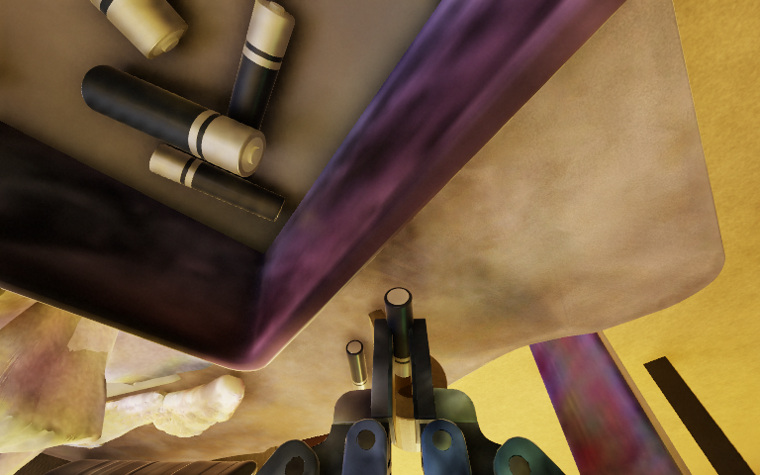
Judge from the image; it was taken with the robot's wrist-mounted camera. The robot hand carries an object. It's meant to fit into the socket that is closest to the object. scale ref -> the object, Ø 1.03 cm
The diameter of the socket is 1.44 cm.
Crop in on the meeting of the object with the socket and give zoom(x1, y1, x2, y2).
zoom(330, 300, 460, 430)
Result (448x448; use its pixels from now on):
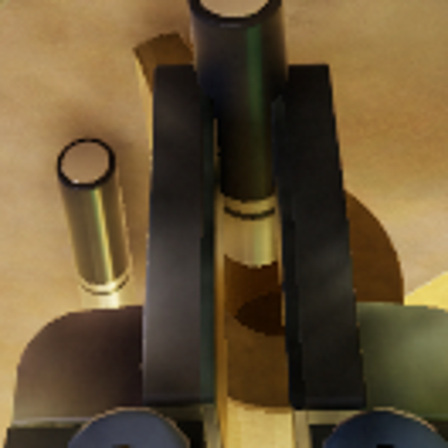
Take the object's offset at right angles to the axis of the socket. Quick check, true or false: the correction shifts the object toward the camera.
True
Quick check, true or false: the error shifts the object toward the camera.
False
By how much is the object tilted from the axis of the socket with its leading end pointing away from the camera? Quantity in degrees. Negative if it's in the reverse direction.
-2
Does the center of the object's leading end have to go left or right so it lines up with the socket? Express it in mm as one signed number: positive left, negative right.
-2.0
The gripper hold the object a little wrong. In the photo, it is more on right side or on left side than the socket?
Left side
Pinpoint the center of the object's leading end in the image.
[255, 233]
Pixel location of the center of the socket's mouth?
[274, 278]
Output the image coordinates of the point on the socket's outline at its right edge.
[332, 274]
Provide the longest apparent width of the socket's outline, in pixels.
115 px
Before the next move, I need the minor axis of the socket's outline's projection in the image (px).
109 px
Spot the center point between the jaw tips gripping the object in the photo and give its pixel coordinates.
[246, 115]
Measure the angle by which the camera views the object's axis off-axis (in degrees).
32°
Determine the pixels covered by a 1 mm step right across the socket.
8.0
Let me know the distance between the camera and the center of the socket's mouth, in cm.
15.7 cm
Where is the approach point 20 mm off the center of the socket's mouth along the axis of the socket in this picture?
[268, 186]
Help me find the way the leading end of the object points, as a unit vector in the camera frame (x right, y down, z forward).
[0.09, 0.81, 0.59]
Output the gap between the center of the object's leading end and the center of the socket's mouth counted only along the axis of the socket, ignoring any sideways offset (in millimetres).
3.8 mm
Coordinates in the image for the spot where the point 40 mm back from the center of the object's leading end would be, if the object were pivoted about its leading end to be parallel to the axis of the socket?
[237, 25]
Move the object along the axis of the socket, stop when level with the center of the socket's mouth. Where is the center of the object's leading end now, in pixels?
[256, 250]
